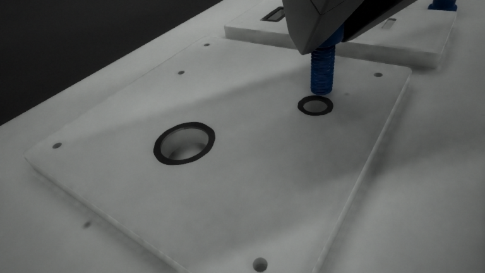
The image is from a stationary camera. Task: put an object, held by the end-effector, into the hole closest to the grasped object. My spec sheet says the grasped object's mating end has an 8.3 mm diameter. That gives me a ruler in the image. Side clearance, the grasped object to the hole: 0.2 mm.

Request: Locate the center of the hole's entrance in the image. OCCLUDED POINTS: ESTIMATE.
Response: (315, 105)
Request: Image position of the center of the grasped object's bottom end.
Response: (321, 89)
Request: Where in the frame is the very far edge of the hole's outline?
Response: (315, 98)
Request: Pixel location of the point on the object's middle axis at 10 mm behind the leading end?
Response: (322, 66)
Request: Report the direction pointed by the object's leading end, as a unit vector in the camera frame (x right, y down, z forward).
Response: [0.13, 0.75, 0.64]
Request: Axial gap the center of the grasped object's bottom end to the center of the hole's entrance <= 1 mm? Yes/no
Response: Yes
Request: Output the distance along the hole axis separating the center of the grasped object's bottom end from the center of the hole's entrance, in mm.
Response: 0.5
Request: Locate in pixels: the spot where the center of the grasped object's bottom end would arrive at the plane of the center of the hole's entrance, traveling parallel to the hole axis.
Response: (321, 90)
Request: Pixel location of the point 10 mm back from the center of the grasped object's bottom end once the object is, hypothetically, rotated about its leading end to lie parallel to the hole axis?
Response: (322, 66)
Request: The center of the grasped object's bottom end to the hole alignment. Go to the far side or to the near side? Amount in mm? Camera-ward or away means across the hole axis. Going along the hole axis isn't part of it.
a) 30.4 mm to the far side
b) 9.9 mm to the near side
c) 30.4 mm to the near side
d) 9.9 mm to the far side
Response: b
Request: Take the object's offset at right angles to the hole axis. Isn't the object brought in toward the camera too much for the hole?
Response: No
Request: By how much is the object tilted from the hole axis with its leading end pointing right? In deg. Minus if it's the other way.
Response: 0
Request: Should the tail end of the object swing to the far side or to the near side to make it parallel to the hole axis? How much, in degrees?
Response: 0°
